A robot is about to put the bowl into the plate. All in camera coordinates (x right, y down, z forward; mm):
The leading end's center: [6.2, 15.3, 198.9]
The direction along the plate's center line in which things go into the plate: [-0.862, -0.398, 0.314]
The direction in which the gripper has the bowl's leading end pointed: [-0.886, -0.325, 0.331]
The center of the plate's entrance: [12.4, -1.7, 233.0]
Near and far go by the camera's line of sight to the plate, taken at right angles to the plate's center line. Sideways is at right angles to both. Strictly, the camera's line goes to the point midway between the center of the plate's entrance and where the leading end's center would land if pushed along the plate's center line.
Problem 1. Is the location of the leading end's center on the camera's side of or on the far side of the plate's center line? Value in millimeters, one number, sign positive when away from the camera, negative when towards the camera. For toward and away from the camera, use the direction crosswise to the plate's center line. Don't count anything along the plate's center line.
-31.7

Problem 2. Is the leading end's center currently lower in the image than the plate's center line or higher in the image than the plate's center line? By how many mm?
lower, 18.3 mm

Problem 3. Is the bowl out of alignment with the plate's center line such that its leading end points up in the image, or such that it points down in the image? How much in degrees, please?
down, 4°

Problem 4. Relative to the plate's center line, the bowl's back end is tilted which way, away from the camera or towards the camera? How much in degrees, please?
towards, 1°
